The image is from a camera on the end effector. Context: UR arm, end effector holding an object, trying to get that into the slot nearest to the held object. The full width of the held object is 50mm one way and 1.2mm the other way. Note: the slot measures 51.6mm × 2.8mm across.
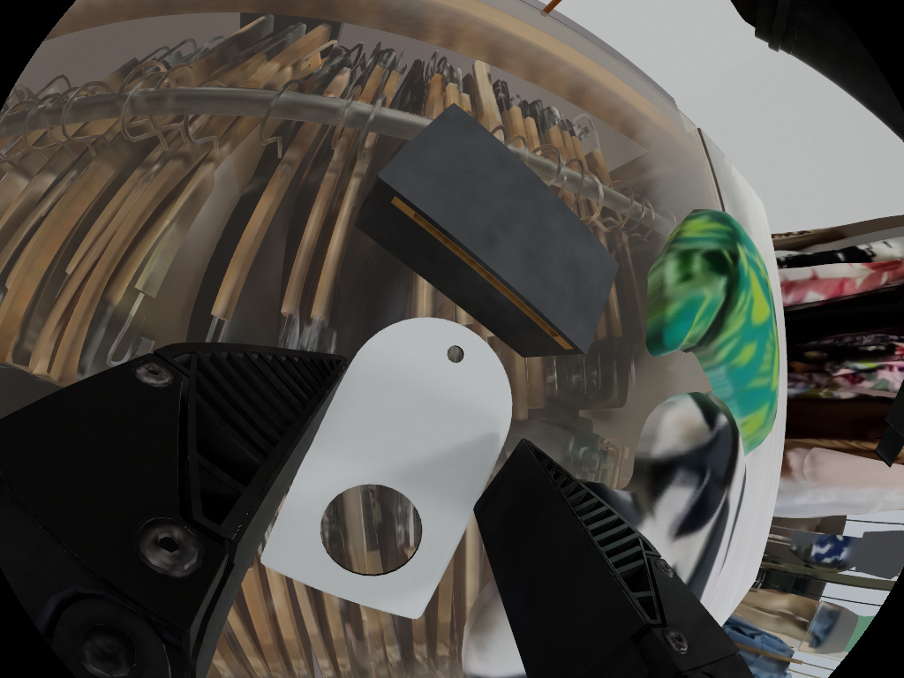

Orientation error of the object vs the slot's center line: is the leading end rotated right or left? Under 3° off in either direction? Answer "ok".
left
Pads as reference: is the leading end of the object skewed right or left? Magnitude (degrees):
right, 1.0°
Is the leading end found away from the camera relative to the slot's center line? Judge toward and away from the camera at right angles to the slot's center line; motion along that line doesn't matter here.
yes
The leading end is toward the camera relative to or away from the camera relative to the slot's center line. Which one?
away
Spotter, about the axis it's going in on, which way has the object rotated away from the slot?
Counterclockwise
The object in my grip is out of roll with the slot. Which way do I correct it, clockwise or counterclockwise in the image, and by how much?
Clockwise, by 9.3°.
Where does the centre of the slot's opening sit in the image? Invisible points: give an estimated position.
[491, 279]
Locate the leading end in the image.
[466, 328]
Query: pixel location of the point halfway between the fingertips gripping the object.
[416, 438]
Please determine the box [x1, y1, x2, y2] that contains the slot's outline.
[411, 213, 559, 337]
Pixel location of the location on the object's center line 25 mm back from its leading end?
[431, 405]
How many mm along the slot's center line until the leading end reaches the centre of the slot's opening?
8.5 mm
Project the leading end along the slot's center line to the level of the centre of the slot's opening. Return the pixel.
[479, 306]
